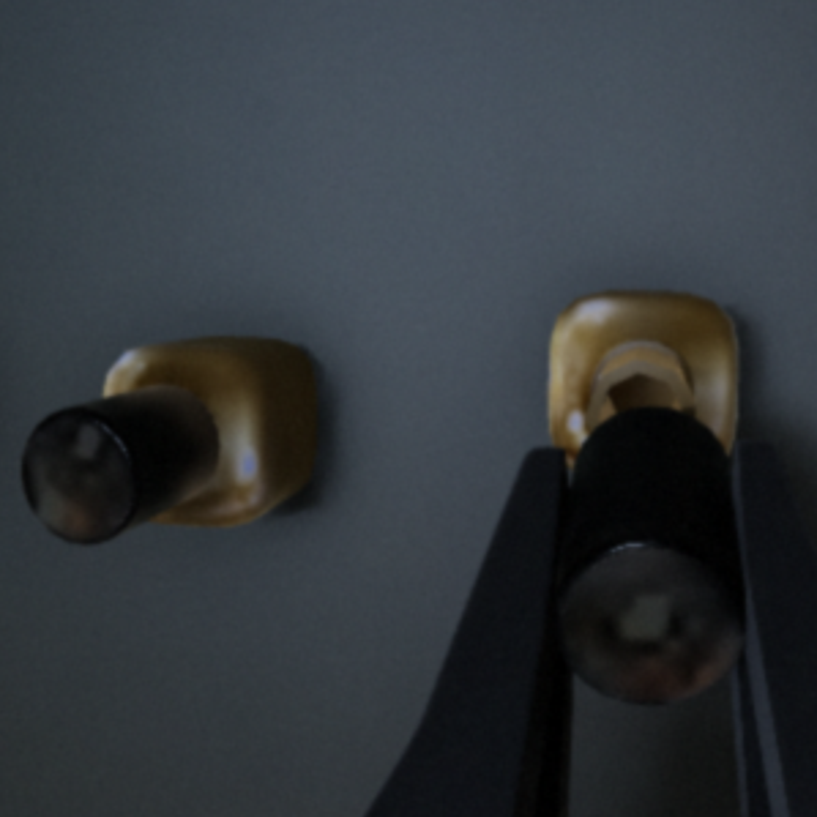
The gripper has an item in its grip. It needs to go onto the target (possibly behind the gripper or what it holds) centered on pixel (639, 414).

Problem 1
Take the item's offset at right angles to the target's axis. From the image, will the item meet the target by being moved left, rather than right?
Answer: Yes
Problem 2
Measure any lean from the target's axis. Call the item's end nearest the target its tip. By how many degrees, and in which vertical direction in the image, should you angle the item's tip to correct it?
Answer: 14° down
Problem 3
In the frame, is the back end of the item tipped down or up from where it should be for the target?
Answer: down
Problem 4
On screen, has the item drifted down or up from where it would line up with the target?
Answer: Down
